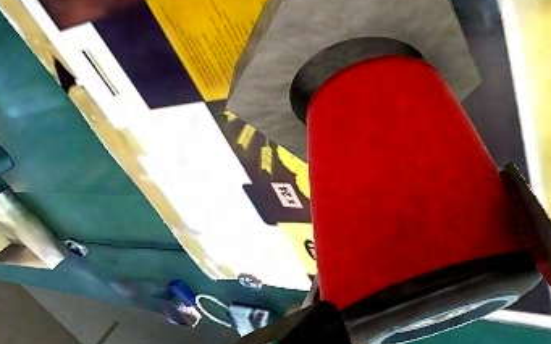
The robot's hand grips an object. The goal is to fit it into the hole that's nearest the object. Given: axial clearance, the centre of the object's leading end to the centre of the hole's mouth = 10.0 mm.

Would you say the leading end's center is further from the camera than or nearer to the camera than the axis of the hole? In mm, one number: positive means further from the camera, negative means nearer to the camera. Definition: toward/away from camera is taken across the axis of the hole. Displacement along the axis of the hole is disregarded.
1

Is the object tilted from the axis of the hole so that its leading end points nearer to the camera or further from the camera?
Nearer

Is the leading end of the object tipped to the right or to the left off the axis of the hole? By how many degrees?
1.9° left

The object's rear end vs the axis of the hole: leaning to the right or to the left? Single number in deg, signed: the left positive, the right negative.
-1.9

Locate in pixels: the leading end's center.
x=377, y=106

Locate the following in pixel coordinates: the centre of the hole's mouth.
x=363, y=94

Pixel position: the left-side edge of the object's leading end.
x=309, y=126

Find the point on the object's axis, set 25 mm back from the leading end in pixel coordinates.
x=390, y=148

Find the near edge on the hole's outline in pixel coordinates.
x=348, y=39

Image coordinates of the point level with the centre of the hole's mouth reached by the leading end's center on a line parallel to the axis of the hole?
x=374, y=93

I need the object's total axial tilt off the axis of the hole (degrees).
2.8
